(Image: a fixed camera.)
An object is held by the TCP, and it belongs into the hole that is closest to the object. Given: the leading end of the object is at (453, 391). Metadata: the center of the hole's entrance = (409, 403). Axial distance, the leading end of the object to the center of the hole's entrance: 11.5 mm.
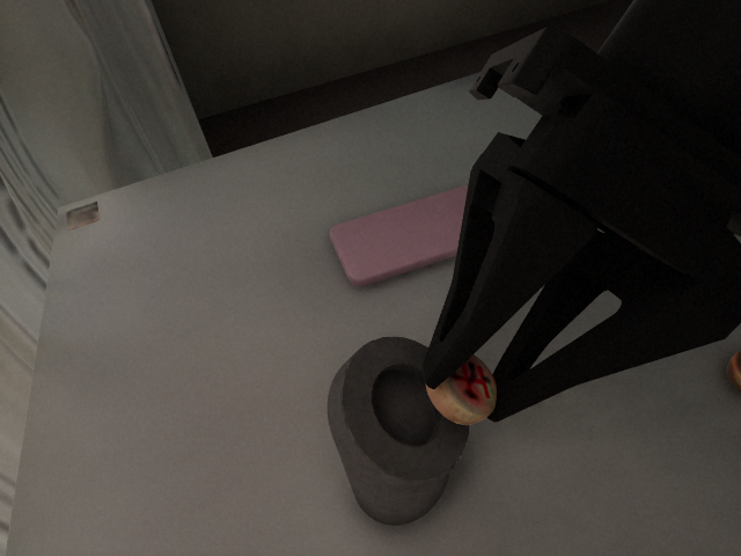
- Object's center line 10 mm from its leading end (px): (469, 379)
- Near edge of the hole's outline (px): (378, 421)
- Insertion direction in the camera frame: [-0.43, 0.51, 0.75]
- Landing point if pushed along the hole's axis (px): (436, 401)
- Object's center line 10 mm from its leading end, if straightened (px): (469, 382)
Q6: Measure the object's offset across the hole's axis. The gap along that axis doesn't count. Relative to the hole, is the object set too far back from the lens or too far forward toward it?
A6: Too far back from the lens, 11.7 mm.
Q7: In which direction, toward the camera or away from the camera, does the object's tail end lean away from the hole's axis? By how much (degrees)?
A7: Away, 6°
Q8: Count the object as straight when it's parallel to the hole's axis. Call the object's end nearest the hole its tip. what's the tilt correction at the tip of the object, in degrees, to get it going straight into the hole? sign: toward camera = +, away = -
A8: -6°
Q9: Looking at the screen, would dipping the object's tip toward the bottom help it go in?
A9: No
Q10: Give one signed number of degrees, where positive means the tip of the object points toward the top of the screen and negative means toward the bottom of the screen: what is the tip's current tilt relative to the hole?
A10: -5
